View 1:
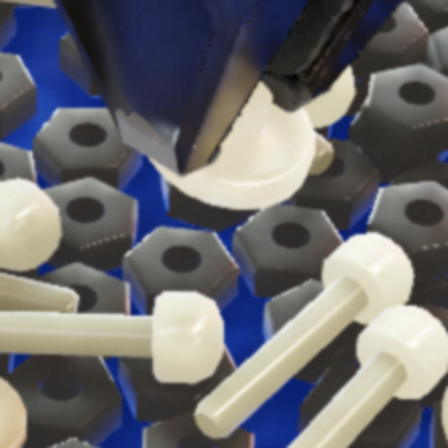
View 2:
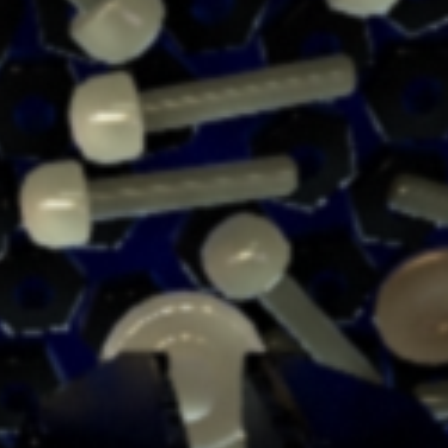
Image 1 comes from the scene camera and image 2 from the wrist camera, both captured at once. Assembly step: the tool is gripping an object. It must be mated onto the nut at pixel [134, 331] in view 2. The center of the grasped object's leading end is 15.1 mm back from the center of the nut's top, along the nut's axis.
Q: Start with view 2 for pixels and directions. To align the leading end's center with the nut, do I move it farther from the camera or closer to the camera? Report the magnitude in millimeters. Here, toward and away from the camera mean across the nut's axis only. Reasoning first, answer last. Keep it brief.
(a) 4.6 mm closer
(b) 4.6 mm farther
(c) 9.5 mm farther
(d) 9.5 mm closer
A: View 2: leading end at x=182, y=370, nut at x=134, y=331
View 1: leading end at x=225, y=143, nut at x=181, y=259
Let g be the gap along the axis, d the offset away from view 2's camera, and s the offset to the right in view 2
s ≈ 2.9 mm
In view 2 it looks 3.4 mm out along the axis: 0.49 g + 0.87 d - 0.02 s = 3.4
In view 1 it looks 7.8 mm out along the axis: 0.73 g + 0.34 d - 0.59 s = 7.8
Solving: g = 15.2 mm, d = -4.6 mm
Final answer: b
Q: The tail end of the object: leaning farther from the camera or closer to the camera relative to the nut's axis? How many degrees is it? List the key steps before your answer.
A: If it were straight, the object would be seen about 31° from end-on
It's seen about 19° from end-on
Its tail end leans 31 - 19 = 12° closer to the camera, so its leading end points farther from the camera
Final answer: 12° closer
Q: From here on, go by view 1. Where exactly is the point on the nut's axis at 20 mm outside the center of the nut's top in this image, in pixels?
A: x=193, y=37
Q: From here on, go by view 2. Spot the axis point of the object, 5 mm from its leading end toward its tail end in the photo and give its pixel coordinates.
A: x=188, y=394
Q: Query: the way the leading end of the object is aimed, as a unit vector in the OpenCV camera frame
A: [0.02, -0.34, 0.94]
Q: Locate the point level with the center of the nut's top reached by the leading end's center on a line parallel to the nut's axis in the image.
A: x=158, y=273
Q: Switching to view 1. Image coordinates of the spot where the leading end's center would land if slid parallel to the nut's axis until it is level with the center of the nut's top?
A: x=214, y=306
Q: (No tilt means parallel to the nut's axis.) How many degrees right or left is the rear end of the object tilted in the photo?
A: 11° right.
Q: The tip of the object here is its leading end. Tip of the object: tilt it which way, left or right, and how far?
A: 11° to the right
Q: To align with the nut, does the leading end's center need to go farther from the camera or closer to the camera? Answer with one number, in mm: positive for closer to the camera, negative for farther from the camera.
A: -4.7
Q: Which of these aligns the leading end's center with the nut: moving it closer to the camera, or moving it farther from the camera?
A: Farther
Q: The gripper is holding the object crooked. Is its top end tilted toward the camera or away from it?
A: toward
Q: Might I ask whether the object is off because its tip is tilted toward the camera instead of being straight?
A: No
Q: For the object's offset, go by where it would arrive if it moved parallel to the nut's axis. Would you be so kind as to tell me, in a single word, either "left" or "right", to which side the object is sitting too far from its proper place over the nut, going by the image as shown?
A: right
